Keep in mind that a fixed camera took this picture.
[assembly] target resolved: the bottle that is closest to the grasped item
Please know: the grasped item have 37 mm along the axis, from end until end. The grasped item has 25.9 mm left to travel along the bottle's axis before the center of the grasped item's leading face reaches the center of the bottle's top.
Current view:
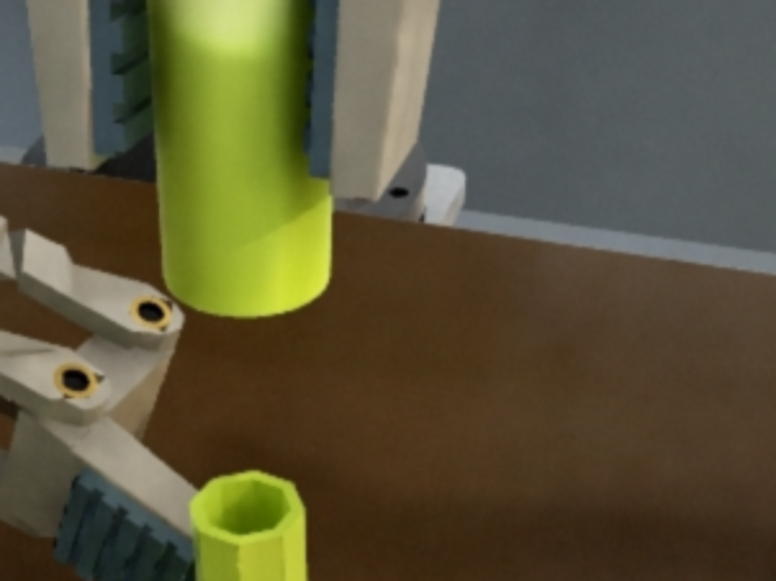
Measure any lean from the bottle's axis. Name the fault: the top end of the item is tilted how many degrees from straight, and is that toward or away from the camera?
4 degrees away from the camera
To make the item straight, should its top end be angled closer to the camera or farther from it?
It should be angled closer to the camera.
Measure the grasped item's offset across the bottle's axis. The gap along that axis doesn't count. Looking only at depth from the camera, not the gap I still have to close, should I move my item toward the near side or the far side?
Toward the near side.
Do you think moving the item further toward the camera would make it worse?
No
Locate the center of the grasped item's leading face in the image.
(246, 281)
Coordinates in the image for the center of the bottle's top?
(246, 506)
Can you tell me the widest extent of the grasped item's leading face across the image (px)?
165
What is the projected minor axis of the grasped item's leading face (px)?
75
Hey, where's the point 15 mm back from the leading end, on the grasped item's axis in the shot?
(244, 135)
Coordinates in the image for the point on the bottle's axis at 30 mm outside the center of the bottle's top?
(233, 265)
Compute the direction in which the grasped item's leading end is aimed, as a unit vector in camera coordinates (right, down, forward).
[0.01, 0.77, 0.64]
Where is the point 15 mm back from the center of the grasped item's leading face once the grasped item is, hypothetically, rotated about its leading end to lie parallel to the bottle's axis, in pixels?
(240, 139)
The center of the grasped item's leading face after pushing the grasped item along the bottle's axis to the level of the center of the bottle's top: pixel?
(256, 483)
